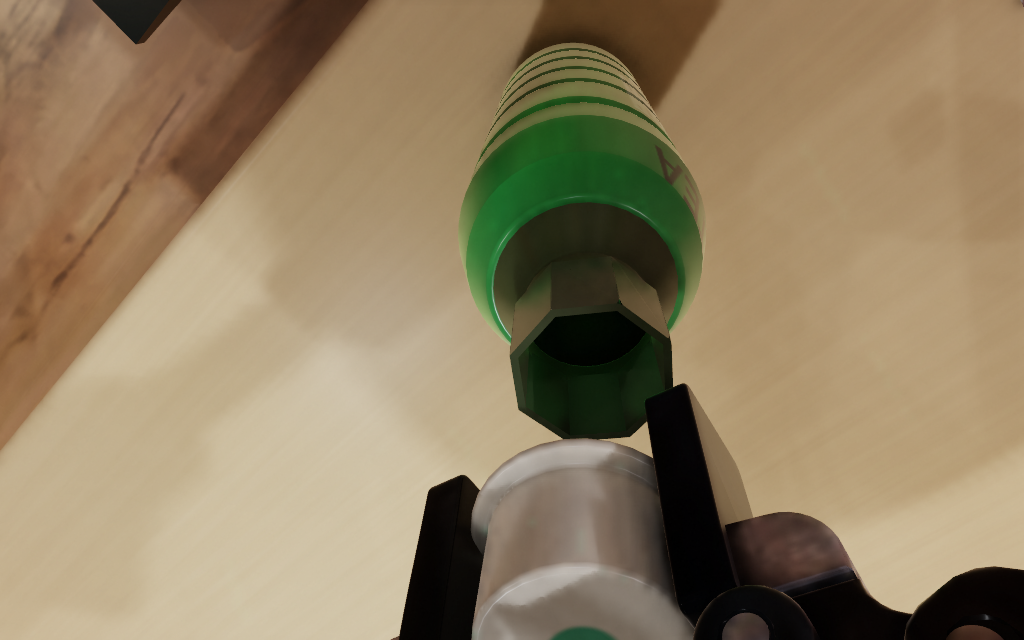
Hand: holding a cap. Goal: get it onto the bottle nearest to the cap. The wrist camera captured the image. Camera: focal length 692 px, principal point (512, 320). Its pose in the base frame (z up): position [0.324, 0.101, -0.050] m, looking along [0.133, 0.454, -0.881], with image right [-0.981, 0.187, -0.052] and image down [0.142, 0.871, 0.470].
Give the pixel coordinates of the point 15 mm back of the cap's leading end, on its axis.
(584, 602)

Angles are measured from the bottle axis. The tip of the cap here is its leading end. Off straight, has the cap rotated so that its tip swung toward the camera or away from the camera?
Away from the camera

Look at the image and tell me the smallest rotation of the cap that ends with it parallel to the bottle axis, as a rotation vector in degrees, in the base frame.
[-3, -1, 0]

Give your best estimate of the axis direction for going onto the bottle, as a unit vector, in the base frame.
[0.00, 0.00, -1.00]

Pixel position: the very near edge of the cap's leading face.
(575, 435)

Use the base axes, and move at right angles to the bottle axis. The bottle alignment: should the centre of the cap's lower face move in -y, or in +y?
-y

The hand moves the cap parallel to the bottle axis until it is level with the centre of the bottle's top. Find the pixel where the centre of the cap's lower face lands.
(579, 457)

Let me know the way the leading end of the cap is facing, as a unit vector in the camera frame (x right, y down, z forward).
[0.08, -0.43, 0.90]

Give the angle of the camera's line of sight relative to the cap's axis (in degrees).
42

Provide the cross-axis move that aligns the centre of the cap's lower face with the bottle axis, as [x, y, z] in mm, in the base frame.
[-4.7, -16.9, 0.0]

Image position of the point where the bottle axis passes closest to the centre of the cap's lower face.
(598, 442)

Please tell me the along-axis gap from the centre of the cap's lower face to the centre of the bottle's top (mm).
18

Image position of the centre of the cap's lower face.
(582, 528)

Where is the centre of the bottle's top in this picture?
(592, 377)

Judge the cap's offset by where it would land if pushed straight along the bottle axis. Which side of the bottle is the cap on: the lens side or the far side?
the far side

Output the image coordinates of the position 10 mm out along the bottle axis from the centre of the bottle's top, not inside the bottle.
(595, 411)

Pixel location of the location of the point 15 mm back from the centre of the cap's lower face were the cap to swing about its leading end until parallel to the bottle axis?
(586, 606)

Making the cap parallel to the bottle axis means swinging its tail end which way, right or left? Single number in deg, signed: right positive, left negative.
+1
